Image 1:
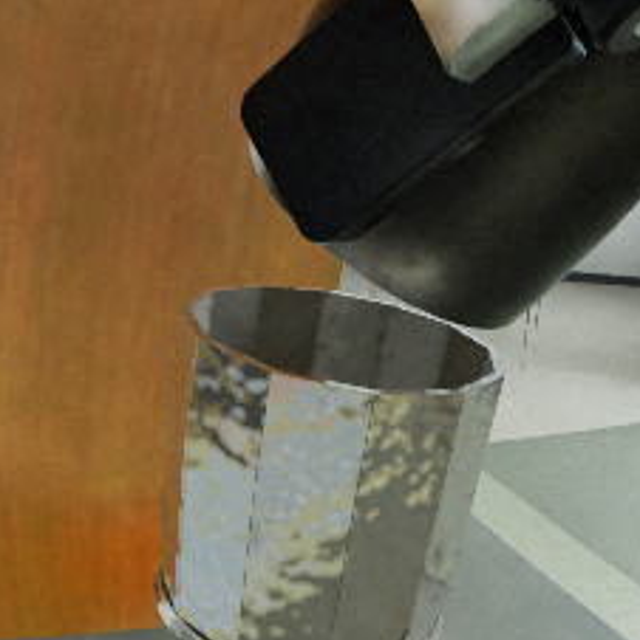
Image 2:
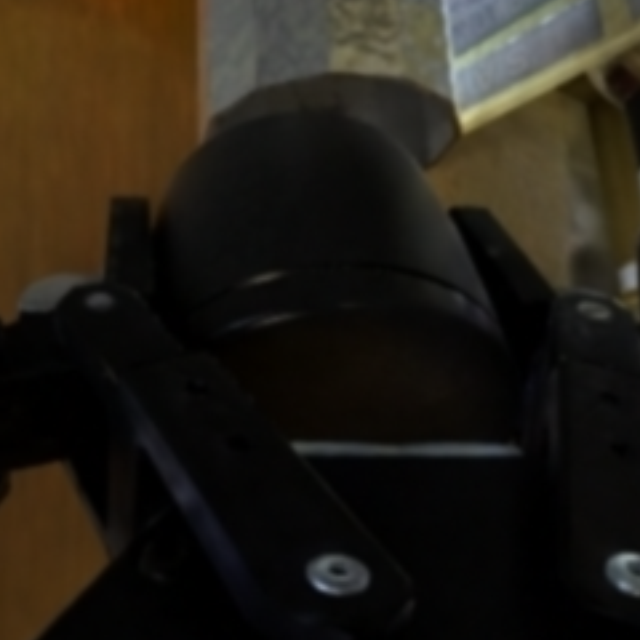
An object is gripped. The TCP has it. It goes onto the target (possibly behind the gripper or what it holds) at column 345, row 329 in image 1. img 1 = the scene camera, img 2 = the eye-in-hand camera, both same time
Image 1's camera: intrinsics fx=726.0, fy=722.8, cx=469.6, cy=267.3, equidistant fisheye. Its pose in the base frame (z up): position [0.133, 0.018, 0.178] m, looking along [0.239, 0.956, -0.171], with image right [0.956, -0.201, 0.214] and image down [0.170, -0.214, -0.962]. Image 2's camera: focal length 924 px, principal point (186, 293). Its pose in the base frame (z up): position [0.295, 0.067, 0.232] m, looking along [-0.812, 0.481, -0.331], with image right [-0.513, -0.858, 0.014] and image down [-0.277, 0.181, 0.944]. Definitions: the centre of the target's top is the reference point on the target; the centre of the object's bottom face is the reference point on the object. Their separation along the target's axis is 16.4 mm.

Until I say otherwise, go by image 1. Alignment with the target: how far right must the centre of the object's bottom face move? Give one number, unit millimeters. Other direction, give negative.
-3.1

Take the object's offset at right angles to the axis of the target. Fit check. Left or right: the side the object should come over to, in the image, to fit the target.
Left

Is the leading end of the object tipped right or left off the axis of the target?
left

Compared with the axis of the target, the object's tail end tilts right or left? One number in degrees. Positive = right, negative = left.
22

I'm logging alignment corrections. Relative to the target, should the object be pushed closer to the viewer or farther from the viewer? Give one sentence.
It should be pushed closer to the viewer.

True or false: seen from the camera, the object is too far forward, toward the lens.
False

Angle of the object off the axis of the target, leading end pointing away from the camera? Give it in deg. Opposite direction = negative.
12

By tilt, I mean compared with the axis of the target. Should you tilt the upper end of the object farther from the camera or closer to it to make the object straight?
farther
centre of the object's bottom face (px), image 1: (386, 222)
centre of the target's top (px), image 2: (328, 143)
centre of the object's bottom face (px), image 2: (290, 222)
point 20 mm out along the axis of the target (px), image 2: (335, 239)
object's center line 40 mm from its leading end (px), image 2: (319, 389)
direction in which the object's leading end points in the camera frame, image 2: [-0.03, -0.71, 0.70]
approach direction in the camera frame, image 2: [-0.01, -0.94, 0.33]
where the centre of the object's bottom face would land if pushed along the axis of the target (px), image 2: (286, 145)
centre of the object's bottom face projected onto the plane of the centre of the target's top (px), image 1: (367, 320)

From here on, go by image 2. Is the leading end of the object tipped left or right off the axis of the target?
left

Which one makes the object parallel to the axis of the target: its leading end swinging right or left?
right
